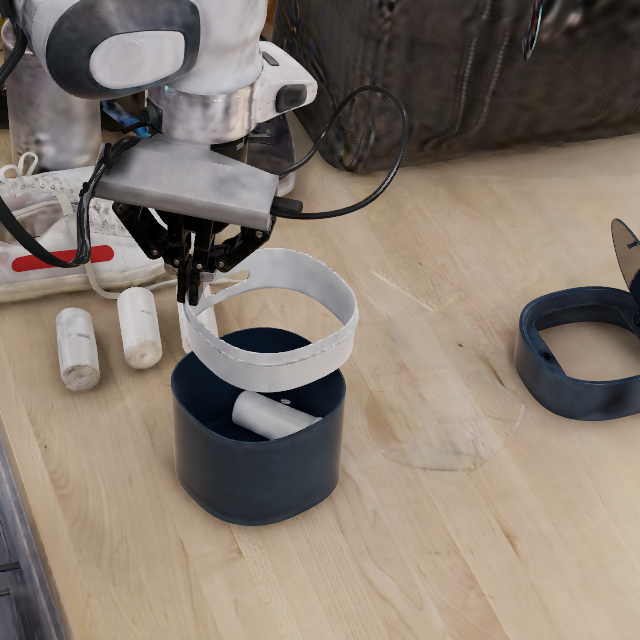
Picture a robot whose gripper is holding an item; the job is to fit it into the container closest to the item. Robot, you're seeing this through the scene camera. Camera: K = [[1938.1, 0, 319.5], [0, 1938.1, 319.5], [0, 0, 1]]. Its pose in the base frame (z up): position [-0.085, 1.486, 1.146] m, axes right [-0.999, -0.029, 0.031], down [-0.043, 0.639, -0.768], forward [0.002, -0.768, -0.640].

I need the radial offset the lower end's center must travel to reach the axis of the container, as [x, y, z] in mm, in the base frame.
[7.7, 33.5, 0.0]
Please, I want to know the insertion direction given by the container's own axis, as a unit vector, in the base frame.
[0.00, 0.00, -1.00]
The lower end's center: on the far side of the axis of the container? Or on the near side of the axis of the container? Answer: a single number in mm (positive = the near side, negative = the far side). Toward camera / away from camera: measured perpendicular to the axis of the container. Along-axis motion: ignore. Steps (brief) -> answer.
Lower end at (270, 338), container at (258, 383)
Gap along the axis ≈ 20.4 mm
Pushed straight in, it lands at (269, 357)
Its miss has a component of 26.7 px to the far side
Scale that way ≈ 0.8 px/mm
Offset = 26.7 / 0.8 = 33.4 mm
So: -33.4
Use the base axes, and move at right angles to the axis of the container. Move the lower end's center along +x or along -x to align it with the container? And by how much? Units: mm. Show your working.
Move right ≈ -9.1 mm, along [-1.00, -0.04, 0.00]
Move to the far side ≈ -33.2 mm, along [0.04, -1.00, 0.00]
x: -9.1 × -1.0 + -33.2 × 0.04 = 7.8 mm
So: 7.8 mm +x
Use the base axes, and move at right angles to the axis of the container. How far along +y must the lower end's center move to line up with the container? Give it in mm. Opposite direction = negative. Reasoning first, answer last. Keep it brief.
Move right ≈ -9.1 mm, along [-1.00, -0.04, 0.00]
Move to the far side ≈ -33.2 mm, along [0.04, -1.00, 0.00]
y: -9.1 × -0.04 + -33.2 × -1.0 = 33.6 mm
So: +33.6
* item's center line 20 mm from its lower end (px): (270, 319)
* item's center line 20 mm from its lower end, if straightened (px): (270, 319)
